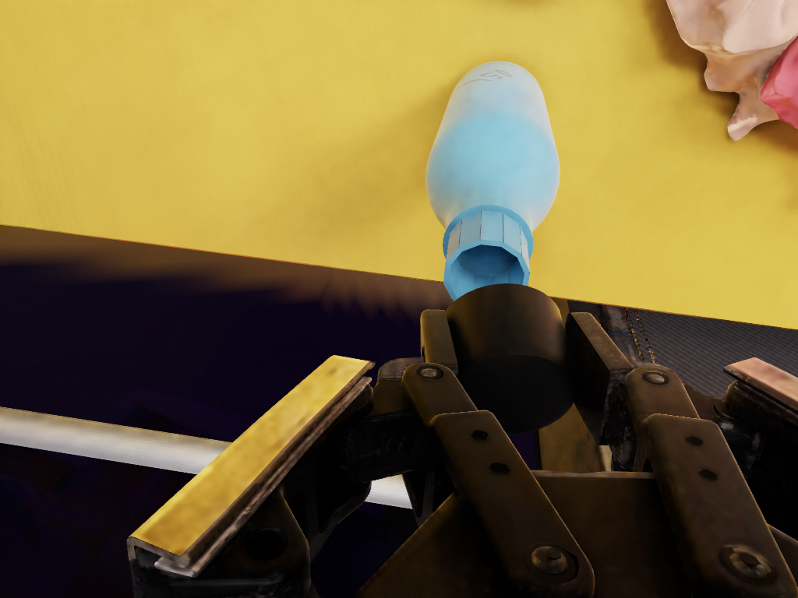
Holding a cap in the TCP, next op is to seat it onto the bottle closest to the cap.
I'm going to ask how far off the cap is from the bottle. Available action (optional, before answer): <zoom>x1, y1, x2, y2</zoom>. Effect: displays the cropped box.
<zoom>390, 110, 720, 440</zoom>
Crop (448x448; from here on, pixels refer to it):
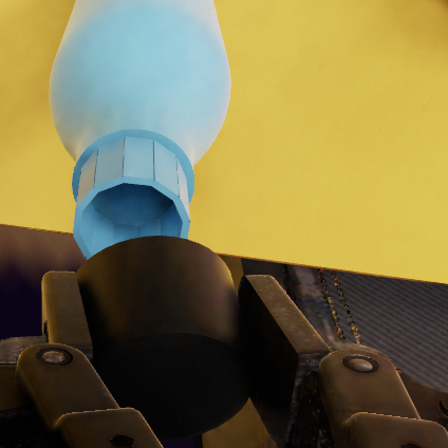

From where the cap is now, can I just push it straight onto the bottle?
No. Tilt the cap's back end 7° left and 10° towards the camera, pivoting on its leading end. Shift the cap 5 mm left and 5 mm away from the camera. Then slide it straight on.

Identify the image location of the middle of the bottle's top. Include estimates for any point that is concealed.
(130, 228)

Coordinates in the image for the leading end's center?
(148, 297)

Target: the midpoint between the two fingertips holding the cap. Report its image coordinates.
(149, 310)

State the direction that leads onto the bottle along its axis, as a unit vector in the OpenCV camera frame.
[0.14, -0.54, 0.83]

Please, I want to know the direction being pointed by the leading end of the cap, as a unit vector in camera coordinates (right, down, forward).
[0.01, -0.68, 0.73]

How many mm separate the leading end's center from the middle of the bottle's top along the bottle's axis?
39 mm

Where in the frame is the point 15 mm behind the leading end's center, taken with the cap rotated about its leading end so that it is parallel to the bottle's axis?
(149, 338)

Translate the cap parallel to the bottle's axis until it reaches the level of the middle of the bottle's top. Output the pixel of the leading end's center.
(148, 212)
